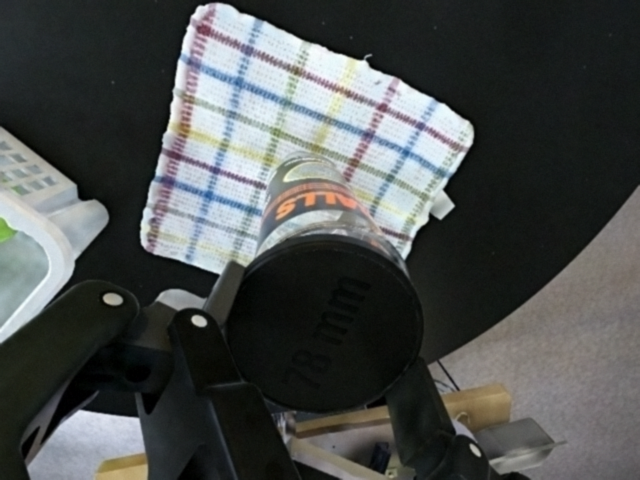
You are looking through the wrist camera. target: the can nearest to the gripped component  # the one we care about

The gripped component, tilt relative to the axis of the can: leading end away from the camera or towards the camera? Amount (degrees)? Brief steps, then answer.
If it were straight, the gripped component would be seen about 38° from end-on
It's seen about 34° from end-on
Its back end leans 38 - 34 = 4° towards the camera, so its leading end points away from the camera
Answer: away, 4 degrees
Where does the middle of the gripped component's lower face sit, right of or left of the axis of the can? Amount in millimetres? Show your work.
Leading end at [323, 323], can at [330, 300]
Gap along the axis ≈ 15.9 mm
Pushed straight on, it lands at [319, 302]
Its miss has a component of 11.0 px left
Scale that way ≈ 2.2 px/mm
Offset = 11.0 / 2.2 = 5.0 mm
Answer: left, 5.0 mm
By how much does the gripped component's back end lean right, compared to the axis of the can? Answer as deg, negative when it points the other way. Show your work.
Leading end at [323, 323]
10 mm back along its center line: [324, 338]
If it were straight, that would be at [325, 339]
The difference has a component of 1.3 px left
At about 2.6 px/mm, that's 1.3 / 2.6 = 0.5 mm
Its back end leans asin(0.5 / 10) = 3° that way, so its leading end points right
Answer: -3
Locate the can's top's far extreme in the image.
[342, 362]
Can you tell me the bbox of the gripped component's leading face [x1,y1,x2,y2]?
[226, 233, 418, 398]
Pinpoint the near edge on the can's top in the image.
[316, 223]
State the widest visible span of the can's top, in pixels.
165 px
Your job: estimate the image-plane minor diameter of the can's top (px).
140 px
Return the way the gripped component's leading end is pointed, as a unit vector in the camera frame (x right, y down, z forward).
[-0.03, -0.34, 0.94]
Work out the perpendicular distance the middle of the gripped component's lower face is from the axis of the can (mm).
5.0 mm
